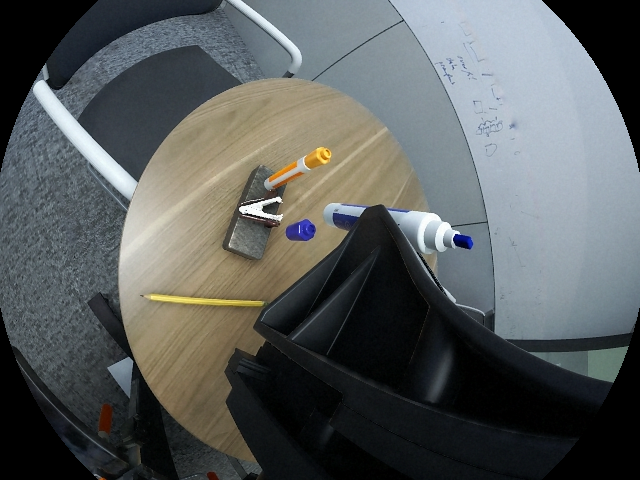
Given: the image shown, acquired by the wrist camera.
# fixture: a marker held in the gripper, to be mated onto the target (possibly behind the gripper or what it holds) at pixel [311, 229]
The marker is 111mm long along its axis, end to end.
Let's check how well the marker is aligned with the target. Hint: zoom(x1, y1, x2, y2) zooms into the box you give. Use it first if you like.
zoom(280, 160, 380, 260)
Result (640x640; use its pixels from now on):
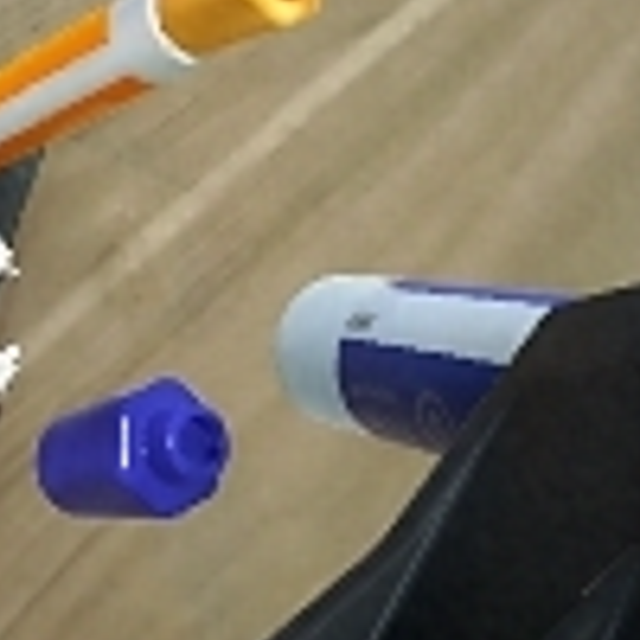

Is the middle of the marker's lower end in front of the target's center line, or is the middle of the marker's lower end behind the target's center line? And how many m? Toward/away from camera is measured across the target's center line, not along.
0.0016 m in front

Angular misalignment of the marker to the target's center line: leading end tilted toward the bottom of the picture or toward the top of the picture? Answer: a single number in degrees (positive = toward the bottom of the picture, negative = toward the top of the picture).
-11

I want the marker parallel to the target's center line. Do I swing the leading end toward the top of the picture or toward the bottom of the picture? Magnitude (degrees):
11 degrees down

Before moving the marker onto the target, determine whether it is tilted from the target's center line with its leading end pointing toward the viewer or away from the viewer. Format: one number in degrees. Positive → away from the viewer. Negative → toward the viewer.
20

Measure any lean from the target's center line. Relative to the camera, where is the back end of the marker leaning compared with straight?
Toward the camera
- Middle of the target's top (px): (200, 441)
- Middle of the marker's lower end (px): (340, 349)
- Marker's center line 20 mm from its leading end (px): (426, 365)
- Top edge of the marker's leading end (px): (331, 276)
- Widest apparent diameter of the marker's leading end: 149 px
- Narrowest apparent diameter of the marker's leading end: 132 px
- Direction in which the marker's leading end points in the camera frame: [-0.40, -0.18, 0.90]
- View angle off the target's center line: 40 degrees
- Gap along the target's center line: 0.0305 m
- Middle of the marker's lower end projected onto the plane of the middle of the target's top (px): (180, 388)
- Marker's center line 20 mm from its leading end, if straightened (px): (470, 319)
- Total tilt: 23 degrees
